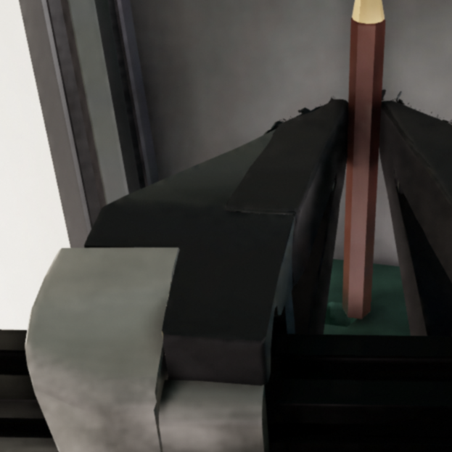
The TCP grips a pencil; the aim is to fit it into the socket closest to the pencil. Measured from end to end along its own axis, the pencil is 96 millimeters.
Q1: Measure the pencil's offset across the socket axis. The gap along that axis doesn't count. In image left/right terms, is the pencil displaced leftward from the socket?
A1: No

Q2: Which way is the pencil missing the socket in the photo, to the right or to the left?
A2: It's missing it to the right.

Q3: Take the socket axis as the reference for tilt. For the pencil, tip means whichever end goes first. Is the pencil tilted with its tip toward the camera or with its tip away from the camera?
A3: It's tilted 7° with its tip away from the camera.
